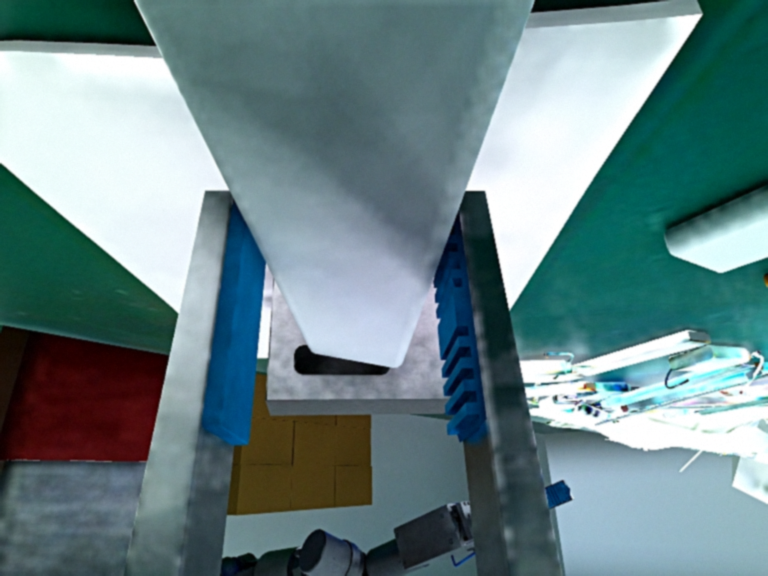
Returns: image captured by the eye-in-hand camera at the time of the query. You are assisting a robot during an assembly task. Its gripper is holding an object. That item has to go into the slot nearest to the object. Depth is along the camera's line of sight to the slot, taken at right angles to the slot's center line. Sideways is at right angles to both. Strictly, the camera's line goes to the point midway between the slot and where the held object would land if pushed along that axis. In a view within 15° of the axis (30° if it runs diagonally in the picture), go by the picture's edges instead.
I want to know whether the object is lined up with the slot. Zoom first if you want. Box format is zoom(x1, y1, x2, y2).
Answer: zoom(210, 90, 500, 380)
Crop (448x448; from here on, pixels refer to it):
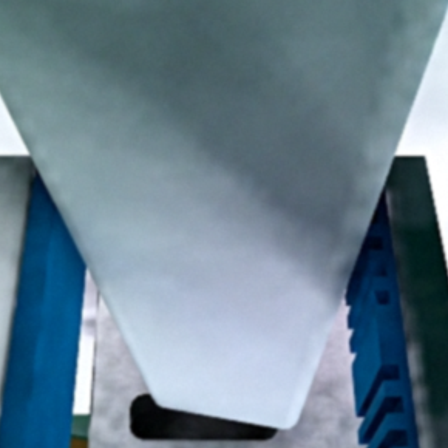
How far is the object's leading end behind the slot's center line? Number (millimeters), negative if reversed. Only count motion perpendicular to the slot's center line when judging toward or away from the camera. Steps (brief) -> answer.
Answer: Leading end at (226, 396), slot at (205, 417)
Gap along the axis ≈ 8.8 mm
Pushed straight in, it lands at (223, 405)
Its miss has a component of 17.9 px away from the viewer
Scale that way ≈ 3.43 px/mm
Offset = 17.9 / 3.43 = 5.2 mm
Final answer: 5.2
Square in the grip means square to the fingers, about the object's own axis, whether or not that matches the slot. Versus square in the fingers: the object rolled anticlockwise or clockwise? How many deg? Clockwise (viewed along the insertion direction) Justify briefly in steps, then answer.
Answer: Across its leading end, its midline runs from (153, 383) to (300, 410)
Square in the fingers, that would run from (151, 398) to (301, 395)
So it's rolled about 12° clockwise
Final answer: clockwise, 12 deg
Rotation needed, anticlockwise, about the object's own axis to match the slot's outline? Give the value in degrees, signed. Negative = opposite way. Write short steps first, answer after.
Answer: Across its leading end, its midline runs from (153, 383) to (300, 410)
Matched to the slot, that would run from (151, 398) to (301, 395)
So it's rolled about 12° clockwise
Final answer: 12
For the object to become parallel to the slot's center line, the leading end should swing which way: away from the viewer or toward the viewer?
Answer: toward
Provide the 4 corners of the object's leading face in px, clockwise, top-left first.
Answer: (158, 363), (303, 389), (296, 431), (148, 404)
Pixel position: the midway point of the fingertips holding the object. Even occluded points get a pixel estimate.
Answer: (214, 208)
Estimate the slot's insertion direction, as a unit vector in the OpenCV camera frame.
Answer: [-0.18, 0.39, 0.91]
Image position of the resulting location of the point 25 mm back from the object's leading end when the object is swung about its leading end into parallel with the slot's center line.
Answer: (239, 369)
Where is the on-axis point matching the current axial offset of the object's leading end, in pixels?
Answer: (208, 409)
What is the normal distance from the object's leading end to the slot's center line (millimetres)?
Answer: 6.2 mm
